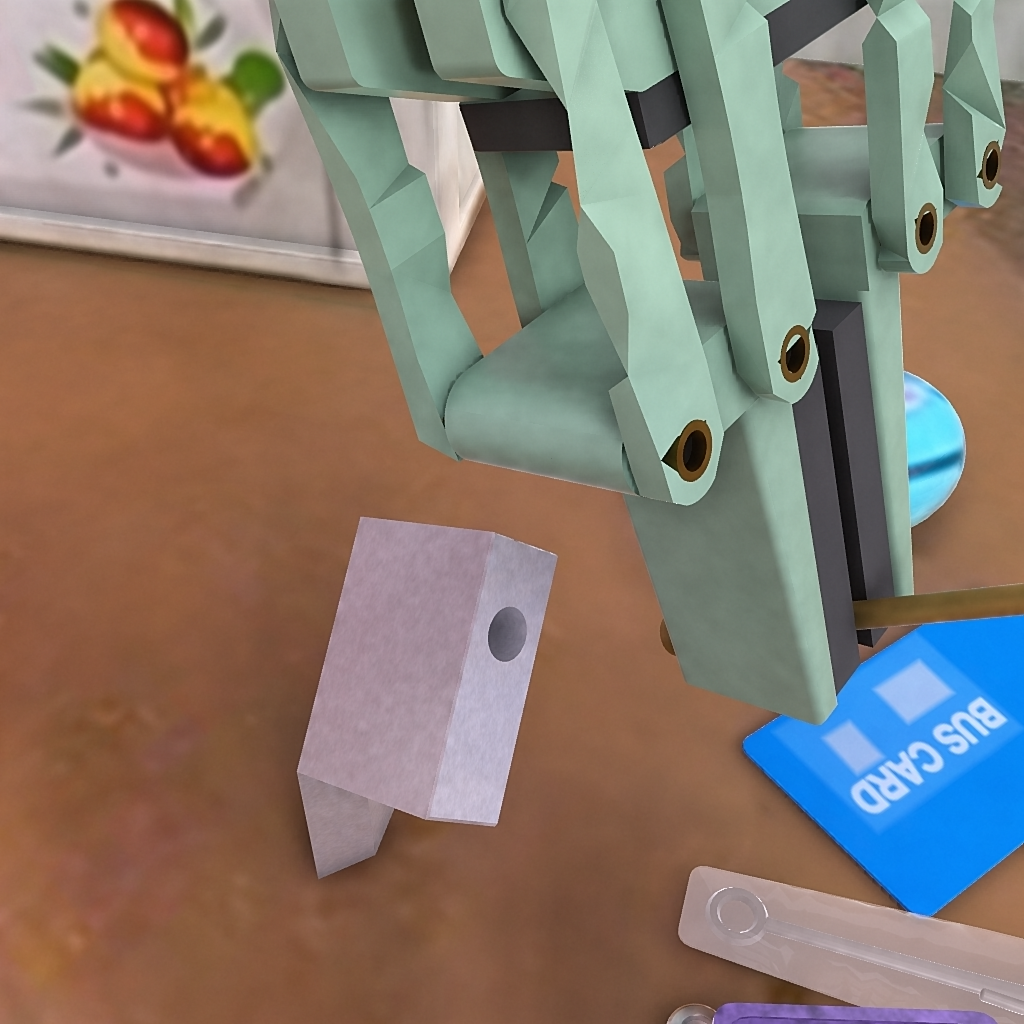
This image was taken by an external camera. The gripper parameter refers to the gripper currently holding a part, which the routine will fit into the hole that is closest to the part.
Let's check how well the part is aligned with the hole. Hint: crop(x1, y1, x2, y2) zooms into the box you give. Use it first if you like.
crop(400, 450, 720, 770)
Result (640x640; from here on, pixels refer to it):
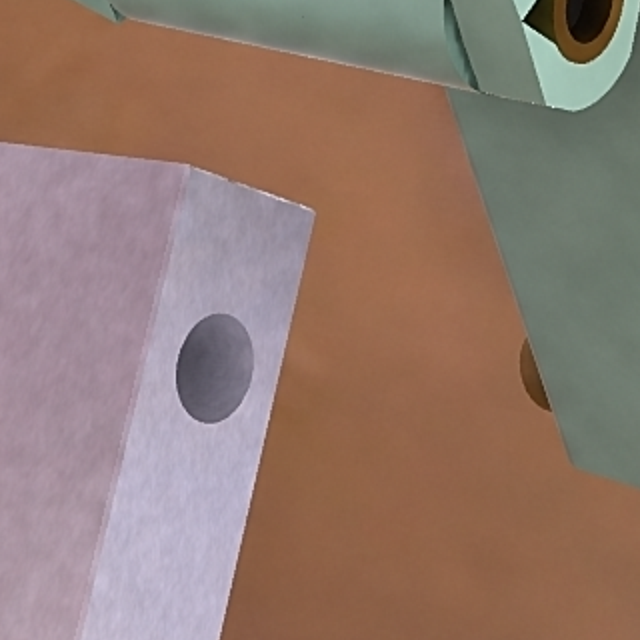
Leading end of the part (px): [553, 366]
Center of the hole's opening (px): [215, 368]
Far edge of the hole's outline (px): [252, 374]
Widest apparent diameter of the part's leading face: 91 px
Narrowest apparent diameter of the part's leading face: 65 px
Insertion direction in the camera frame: [-0.72, -0.07, 0.69]
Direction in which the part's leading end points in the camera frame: [-0.59, 0.15, 0.79]

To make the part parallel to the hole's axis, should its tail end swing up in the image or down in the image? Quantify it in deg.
10.6 degrees down

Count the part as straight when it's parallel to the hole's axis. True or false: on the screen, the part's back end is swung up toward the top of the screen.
True

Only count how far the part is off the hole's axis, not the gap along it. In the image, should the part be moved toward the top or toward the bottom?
Bottom

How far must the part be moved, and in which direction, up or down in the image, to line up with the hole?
5 mm down

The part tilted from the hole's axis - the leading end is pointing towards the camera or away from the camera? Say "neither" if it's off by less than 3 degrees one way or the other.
Away

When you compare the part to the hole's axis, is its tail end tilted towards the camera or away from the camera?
Towards

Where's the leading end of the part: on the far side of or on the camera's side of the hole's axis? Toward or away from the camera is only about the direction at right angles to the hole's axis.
Far side

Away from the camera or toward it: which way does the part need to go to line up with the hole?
toward
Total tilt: 15.7 degrees
